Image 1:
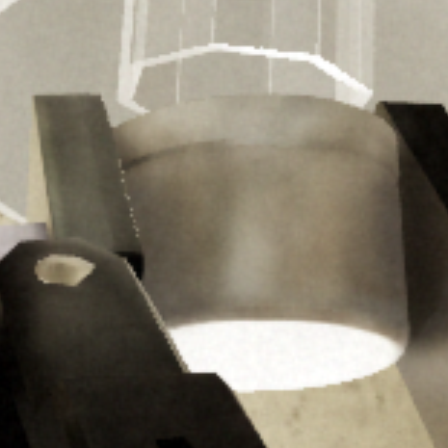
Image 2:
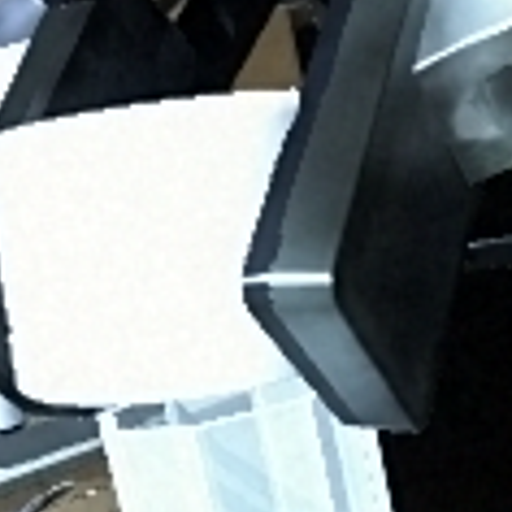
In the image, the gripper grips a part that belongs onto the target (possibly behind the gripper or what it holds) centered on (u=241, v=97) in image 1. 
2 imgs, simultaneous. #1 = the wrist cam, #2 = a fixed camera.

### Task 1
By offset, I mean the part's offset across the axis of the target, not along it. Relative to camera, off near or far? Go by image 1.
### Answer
Far

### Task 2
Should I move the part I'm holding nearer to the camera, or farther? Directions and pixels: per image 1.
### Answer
I should move it nearer.

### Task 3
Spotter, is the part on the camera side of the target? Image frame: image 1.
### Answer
No

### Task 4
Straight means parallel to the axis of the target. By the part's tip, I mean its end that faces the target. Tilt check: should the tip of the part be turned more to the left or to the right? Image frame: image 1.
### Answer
right

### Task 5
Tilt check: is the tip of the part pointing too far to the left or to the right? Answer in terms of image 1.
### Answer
left

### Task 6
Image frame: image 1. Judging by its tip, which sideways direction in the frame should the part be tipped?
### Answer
Right
